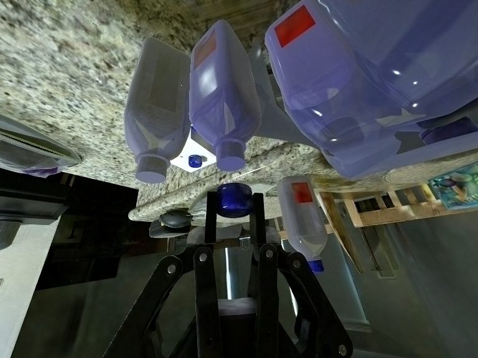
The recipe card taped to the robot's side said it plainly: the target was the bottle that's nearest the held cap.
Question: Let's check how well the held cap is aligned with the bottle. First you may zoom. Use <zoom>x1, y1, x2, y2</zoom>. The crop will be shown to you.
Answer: <zoom>170, 130, 270, 230</zoom>
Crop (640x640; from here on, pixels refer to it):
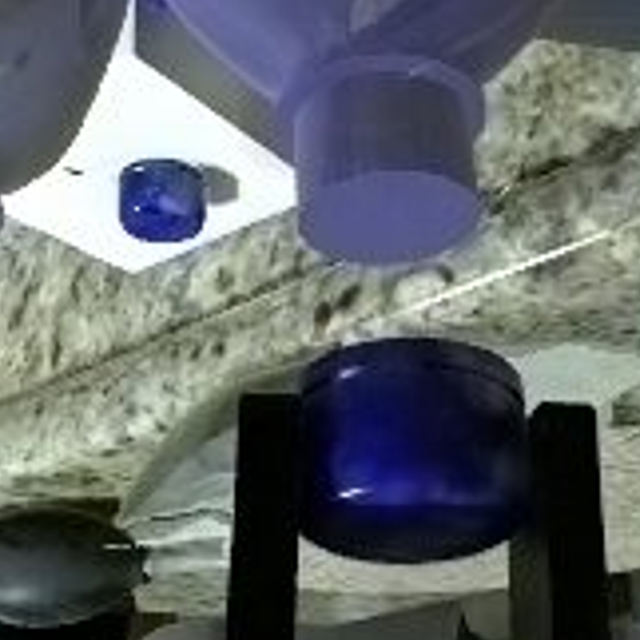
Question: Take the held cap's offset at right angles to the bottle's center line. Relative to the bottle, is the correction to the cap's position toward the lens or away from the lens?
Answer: Toward the lens
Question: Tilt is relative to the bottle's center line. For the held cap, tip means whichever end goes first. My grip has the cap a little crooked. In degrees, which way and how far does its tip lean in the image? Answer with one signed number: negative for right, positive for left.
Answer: -4°
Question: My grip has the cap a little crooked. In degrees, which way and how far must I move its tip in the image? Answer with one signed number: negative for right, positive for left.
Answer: 4°
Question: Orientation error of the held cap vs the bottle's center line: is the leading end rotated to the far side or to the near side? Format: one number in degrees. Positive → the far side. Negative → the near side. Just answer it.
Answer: 7
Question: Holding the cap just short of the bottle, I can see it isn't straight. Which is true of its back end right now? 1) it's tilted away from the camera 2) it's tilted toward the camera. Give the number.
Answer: 2
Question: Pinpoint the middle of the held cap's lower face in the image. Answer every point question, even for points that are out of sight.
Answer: (408, 394)
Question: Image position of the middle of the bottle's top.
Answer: (389, 222)
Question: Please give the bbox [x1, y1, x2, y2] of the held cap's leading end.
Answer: [291, 336, 523, 442]
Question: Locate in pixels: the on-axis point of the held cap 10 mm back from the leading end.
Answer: (409, 464)
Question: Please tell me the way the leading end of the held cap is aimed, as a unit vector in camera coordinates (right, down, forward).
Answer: [-0.03, -0.85, 0.52]
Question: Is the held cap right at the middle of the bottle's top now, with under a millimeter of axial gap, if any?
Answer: No
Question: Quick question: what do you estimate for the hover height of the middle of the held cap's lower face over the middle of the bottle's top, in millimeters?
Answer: 25.1
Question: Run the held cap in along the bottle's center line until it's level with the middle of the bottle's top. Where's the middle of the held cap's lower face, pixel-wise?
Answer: (392, 230)
